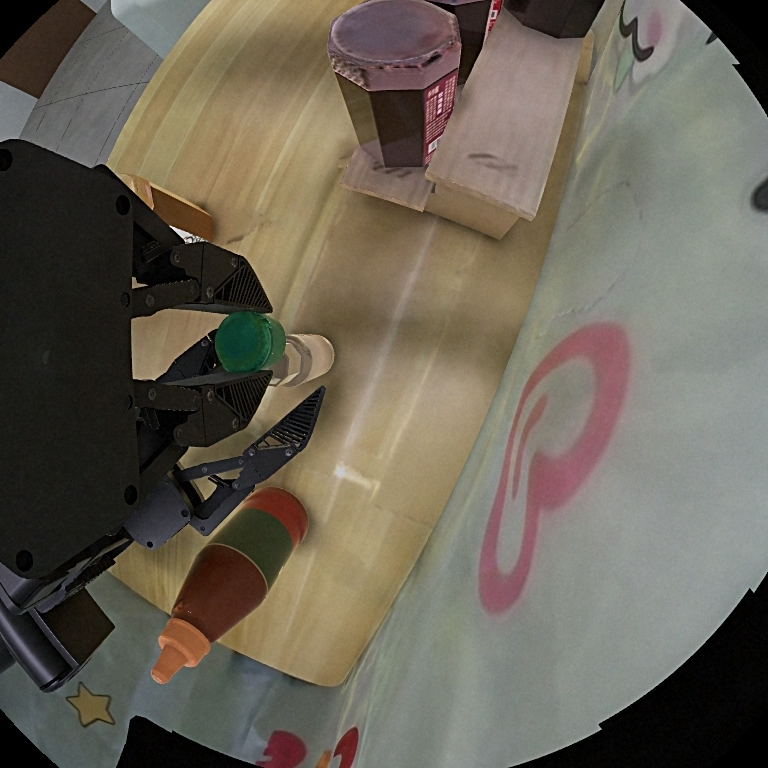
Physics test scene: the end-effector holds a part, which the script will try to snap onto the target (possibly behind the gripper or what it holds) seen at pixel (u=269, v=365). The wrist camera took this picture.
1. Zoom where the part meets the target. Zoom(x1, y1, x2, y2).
zoom(190, 280, 350, 440)
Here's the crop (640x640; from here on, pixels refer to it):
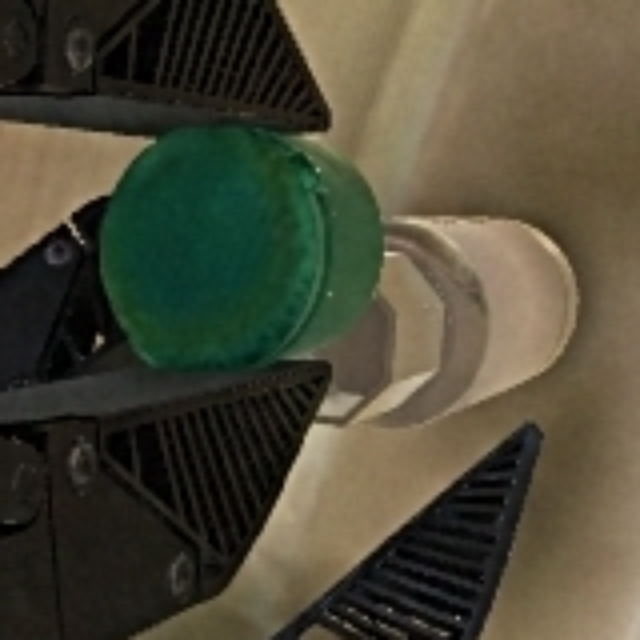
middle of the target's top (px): x=316, y=340
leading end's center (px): x=284, y=246
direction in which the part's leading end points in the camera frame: [0.10, -0.13, 0.99]
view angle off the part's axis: 26°
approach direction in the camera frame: [0.09, -0.14, 0.99]
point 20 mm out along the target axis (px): x=259, y=352
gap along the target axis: 5 mm
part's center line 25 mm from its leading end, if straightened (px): x=206, y=250
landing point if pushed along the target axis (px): x=299, y=245
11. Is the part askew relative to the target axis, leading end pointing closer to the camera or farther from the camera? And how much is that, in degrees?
0°
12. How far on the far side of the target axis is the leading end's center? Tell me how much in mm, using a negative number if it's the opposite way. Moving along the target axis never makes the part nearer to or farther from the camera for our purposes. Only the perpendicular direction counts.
1
